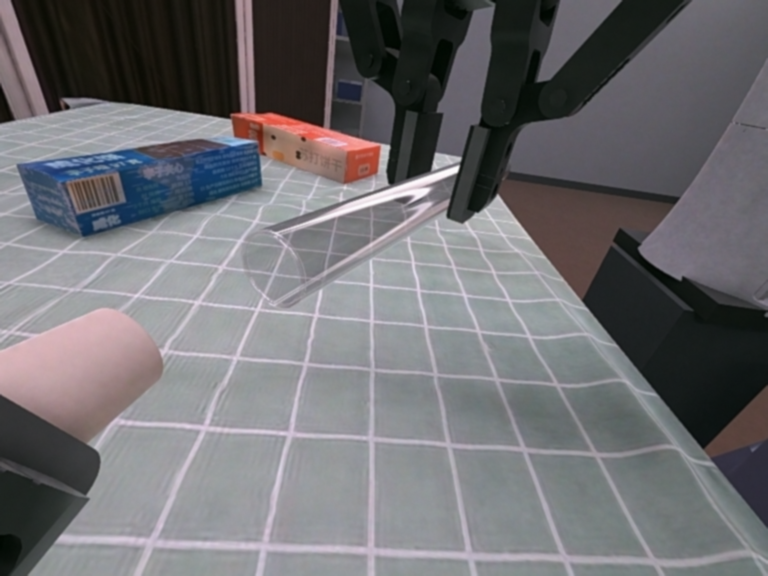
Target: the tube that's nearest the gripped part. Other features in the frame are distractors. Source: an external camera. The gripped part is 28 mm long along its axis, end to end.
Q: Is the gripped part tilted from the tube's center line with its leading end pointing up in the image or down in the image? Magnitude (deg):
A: up, 7°
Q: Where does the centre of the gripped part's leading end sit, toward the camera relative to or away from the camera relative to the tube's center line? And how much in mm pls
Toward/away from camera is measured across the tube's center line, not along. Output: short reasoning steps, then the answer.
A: Leading end at (129, 345), tube at (270, 271)
Gap along the axis ≈ 31.2 mm
Pushed straight in, it lands at (265, 279)
Its miss has a component of 8.3 px away from the camera
Scale that way ≈ 2.64 px/mm
Offset = 8.3 / 2.64 = 3.1 mm
Answer: away, 3.1 mm
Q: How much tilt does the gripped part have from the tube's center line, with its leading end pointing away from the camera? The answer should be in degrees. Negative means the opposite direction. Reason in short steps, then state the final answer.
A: If it were straight, the gripped part would be seen about 73° from end-on
It's seen about 64° from end-on
Its tail end leans 73 - 64 = 9° toward the camera, so its leading end points away from the camera
Answer: 9
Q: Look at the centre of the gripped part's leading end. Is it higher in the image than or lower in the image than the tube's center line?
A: lower
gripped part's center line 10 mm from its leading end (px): (69, 383)
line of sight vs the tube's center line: 53°
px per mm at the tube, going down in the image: 4.4
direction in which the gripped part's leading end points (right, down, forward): [0.33, -0.44, 0.83]
